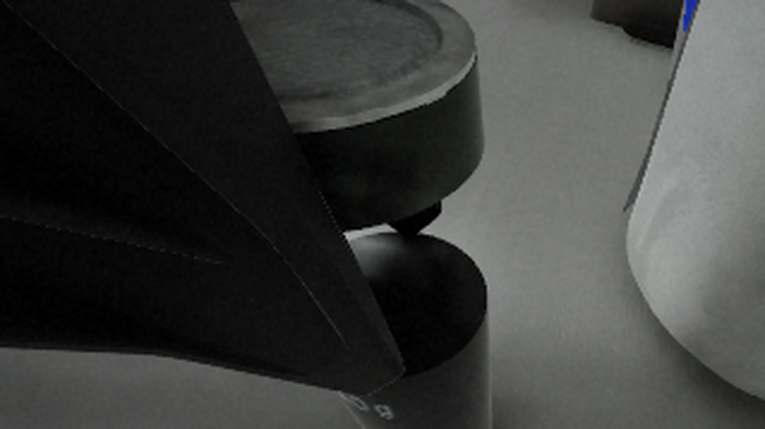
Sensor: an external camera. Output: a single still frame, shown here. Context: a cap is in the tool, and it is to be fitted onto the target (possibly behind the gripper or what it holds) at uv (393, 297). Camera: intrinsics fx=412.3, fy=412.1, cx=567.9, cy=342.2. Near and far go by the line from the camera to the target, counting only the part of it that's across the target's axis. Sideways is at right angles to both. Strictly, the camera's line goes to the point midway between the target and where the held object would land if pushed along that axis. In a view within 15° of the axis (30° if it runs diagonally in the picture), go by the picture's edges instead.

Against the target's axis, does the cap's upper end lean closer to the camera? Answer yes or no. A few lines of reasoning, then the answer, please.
If it were straight, the cap would be seen about 58° from end-on
It's seen about 62° from end-on
Its upper end leans 62 - 58 = 4° farther from the camera, so its lower end points closer to the camera
So: no
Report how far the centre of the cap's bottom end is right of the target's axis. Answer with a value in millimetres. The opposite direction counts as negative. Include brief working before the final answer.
Lower end at (340, 139), target at (393, 297)
Gap along the axis ≈ 36.3 mm
Pushed straight on, it lands at (394, 297)
Its miss has a component of 1.6 px right
Scale that way ≈ 4.94 px/mm
Offset = 1.6 / 4.94 = 0.3 mm
So: 0.3
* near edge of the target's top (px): (419, 374)
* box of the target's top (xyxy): [287, 231, 487, 380]
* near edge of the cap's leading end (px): (371, 227)
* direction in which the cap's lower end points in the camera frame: [-0.09, 0.57, 0.82]
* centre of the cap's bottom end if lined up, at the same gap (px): (337, 138)
